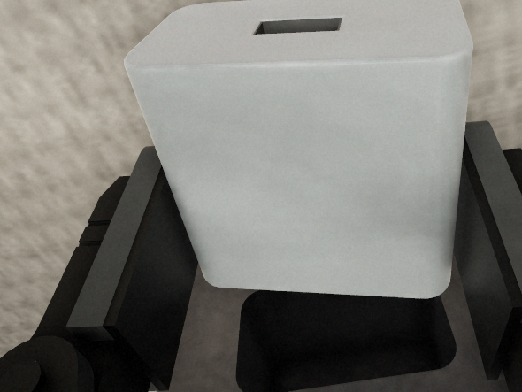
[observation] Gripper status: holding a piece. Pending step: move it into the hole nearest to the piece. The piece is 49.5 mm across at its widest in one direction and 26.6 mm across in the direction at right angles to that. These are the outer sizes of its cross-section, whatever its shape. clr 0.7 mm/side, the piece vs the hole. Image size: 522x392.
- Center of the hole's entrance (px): (340,324)
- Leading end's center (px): (331,289)
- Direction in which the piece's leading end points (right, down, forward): [0.10, 0.82, 0.57]
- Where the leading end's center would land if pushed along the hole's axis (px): (337,318)
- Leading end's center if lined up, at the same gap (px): (334,296)

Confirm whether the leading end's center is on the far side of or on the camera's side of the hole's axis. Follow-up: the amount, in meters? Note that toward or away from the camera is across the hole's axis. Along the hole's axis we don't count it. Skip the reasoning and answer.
0.002 m to the far side

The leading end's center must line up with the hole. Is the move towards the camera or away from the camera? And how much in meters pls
0.002 m towards

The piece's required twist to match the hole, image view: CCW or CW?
CCW

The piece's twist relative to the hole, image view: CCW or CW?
CW

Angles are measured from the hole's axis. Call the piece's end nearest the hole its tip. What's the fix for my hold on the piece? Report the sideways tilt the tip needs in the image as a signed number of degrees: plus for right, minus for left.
3°

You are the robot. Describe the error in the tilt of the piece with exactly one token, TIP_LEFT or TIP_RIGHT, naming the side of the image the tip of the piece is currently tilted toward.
TIP_LEFT

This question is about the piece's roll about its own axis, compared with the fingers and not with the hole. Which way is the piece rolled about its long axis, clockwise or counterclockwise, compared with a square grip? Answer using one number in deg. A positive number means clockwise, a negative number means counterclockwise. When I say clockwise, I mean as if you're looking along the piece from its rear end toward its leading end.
7

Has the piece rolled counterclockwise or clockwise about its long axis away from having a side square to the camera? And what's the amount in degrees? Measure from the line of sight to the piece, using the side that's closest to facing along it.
13 deg clockwise
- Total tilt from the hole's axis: 3 deg
